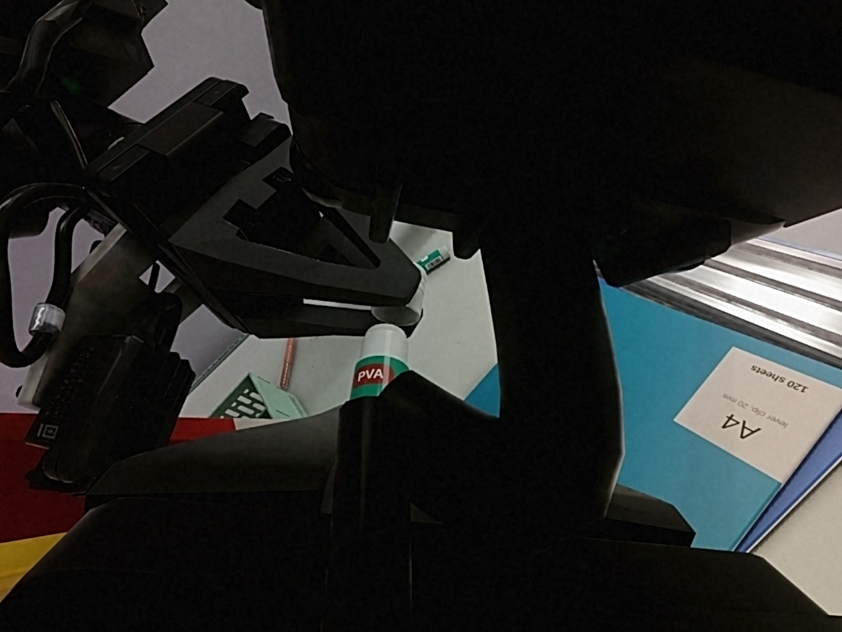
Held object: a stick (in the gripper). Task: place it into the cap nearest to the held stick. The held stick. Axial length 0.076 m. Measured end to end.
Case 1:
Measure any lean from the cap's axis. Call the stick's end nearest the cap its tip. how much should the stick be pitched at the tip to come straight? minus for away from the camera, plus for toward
+15°

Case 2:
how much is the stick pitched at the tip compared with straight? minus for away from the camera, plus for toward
-15°

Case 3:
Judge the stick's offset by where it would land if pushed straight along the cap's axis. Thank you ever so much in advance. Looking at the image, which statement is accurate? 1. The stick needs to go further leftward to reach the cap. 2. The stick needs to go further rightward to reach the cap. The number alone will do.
2

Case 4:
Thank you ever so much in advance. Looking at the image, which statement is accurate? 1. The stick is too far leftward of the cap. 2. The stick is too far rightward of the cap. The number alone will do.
1

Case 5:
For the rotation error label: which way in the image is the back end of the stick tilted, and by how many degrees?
Right, 5°
